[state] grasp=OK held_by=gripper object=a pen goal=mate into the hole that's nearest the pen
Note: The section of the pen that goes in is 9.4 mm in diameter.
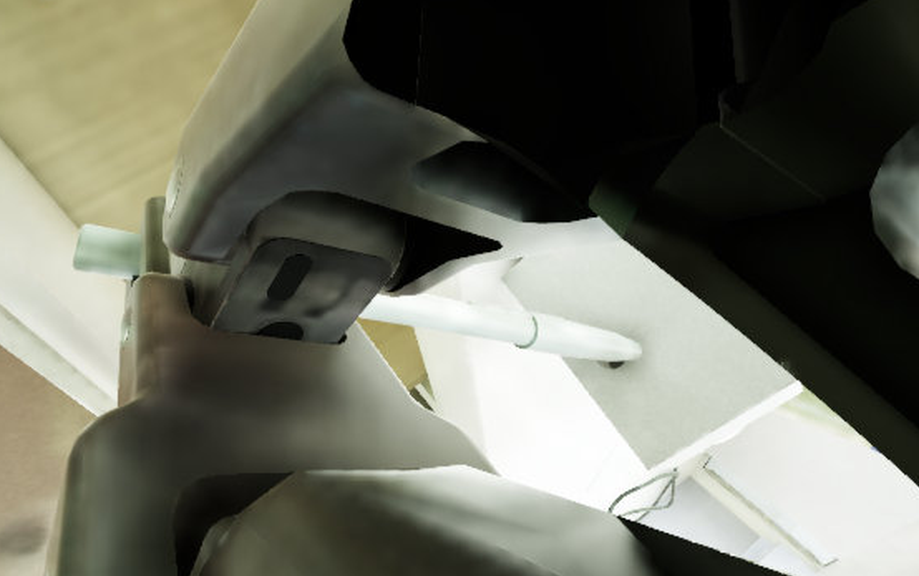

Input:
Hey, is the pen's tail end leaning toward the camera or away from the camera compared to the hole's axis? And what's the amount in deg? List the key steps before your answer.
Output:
Leading end at (632, 350)
50 mm back along its center line: (524, 330)
If it were straight, that would be at (577, 323)
The difference has a component of 48.5 px away from the camera
At about 3.75 px/mm, that's 48.5 / 3.75 = 12.9 mm
Its tail end leans asin(12.9 / 50) = 15° that way, so its leading end points toward the camera
=> 15 degrees away

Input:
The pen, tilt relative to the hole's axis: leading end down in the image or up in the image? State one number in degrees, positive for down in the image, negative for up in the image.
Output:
-9

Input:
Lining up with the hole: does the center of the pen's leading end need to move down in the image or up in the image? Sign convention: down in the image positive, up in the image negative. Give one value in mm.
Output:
4.0

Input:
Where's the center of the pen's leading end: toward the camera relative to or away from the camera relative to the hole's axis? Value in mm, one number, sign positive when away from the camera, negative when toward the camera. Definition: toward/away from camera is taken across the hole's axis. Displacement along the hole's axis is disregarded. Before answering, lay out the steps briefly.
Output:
Leading end at (632, 350), hole at (609, 353)
Gap along the axis ≈ 1.9 mm
Pushed straight in, it lands at (634, 351)
Its miss has a component of 21.0 px toward the camera
Scale that way ≈ 3.32 px/mm
Offset = 21.0 / 3.32 = 6.3 mm
=> -6.3
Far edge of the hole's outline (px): (594, 346)
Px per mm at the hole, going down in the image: 3.0
